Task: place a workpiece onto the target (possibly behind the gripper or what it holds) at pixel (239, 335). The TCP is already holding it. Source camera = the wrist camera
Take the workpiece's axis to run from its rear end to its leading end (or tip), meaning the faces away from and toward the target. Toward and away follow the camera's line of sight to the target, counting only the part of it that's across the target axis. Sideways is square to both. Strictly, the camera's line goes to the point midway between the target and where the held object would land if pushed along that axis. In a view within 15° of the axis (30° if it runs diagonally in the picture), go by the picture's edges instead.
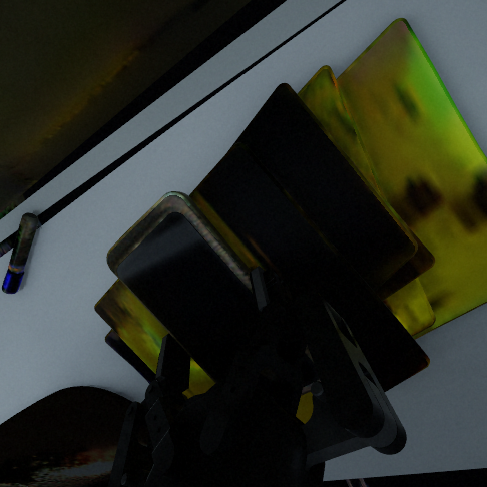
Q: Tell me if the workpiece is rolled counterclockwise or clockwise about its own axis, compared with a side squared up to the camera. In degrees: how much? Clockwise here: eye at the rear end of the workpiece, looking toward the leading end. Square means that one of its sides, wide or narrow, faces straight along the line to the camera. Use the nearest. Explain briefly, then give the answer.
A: Across its leading end, its midline runs from (140,222) to (288,390)
Square to the camera, that would run from (120,258) to (321,365)
So it's rolled about 24° clockwise
Answer: clockwise, 24°
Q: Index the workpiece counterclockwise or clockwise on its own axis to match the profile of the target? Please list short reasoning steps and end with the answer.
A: Across its leading end, its midline runs from (140,222) to (288,390)
Matched to the target, that would run from (137,226) to (293,388)
So it's rolled about 3° clockwise
Answer: counterclockwise
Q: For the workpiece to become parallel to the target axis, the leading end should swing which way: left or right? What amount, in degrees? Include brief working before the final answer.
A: Leading end at (219,311)
10 mm back along its center line: (215,318)
If it were straight, that would be at (214,317)
The difference has a component of 0.7 px right
At about 1.51 px/mm, that's 0.7 / 1.51 = 0.5 mm
Its rear end leans asin(0.5 / 10) = 3° that way, so its leading end points left
Answer: right, 3°
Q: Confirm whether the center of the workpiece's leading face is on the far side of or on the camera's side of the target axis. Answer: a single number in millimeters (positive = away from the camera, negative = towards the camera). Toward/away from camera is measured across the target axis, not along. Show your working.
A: Leading end at (219,311), target at (239,335)
Gap along the axis ≈ 5.9 mm
Pushed straight on, it lands at (221,307)
Its miss has a component of 16.0 px towards the camera
Scale that way ≈ 1.2 px/mm
Offset = 16.0 / 1.2 = 13.3 mm
Answer: -13.3
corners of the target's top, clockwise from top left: (240,136), (442,373), (238,462), (89,308)
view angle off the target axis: 32°
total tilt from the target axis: 3°
